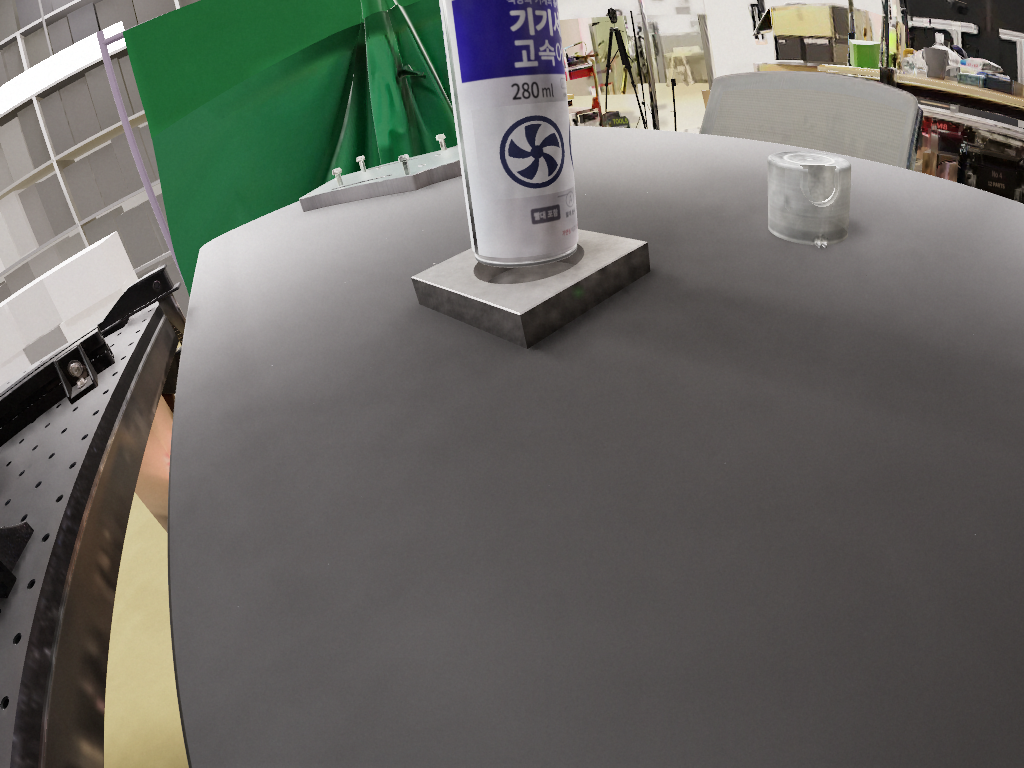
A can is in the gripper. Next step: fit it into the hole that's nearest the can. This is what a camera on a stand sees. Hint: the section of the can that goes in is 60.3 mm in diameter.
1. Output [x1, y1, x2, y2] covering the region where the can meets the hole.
[250, 0, 730, 480]
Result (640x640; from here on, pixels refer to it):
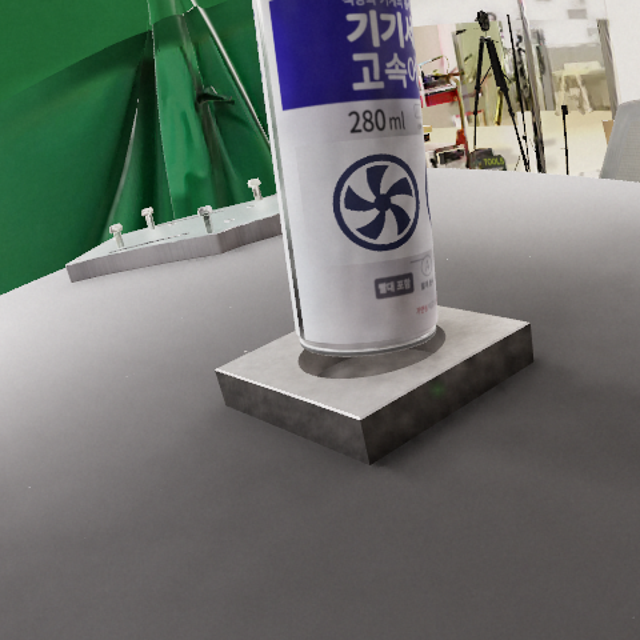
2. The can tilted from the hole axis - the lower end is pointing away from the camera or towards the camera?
towards
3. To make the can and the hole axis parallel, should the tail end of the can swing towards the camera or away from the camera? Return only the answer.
towards
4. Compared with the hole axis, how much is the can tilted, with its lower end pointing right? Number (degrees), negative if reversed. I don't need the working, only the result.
-5.4
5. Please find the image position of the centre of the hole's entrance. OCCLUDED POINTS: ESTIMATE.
(371, 346)
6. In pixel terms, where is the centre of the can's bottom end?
(368, 335)
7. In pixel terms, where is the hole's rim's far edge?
(366, 322)
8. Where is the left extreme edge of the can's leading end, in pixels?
(300, 343)
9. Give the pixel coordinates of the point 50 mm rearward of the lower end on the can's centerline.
(355, 220)
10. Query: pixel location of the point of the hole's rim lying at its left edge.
(297, 361)
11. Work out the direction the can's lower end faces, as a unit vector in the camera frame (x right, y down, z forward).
[0.11, 0.85, 0.51]
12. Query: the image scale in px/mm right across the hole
2.3
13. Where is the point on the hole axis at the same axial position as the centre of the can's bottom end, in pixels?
(368, 335)
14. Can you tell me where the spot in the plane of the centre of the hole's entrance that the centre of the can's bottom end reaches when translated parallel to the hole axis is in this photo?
(370, 346)
